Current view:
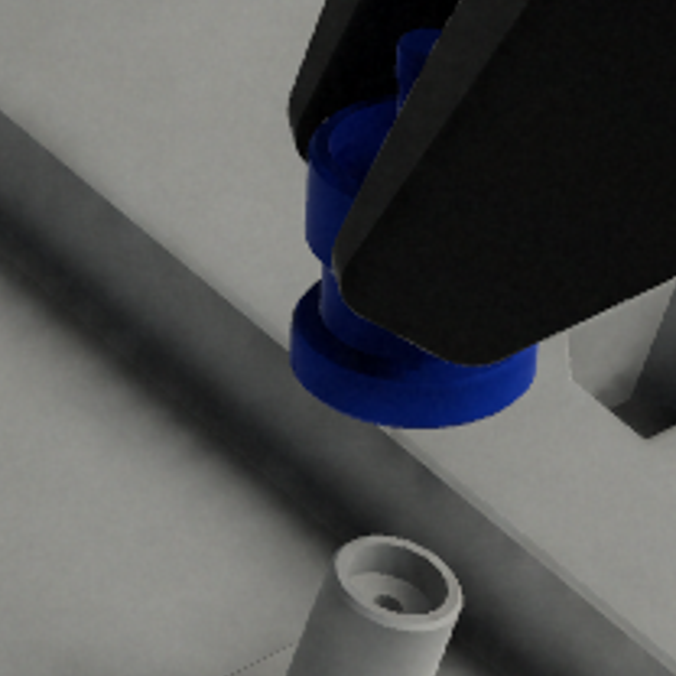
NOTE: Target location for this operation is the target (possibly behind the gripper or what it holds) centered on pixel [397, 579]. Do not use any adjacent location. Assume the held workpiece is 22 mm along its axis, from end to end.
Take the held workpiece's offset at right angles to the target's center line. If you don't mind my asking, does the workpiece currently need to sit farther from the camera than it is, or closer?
closer
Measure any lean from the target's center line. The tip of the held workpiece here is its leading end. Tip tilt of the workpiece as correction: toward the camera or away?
As correction, the tip should be tilted 3° away from the camera.
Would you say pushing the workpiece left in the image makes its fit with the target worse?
Yes
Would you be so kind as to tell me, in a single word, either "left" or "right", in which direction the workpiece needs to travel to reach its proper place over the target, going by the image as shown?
right
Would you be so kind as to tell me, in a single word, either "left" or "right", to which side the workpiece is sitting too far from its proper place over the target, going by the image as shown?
left
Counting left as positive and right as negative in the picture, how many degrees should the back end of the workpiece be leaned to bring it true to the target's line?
-16°
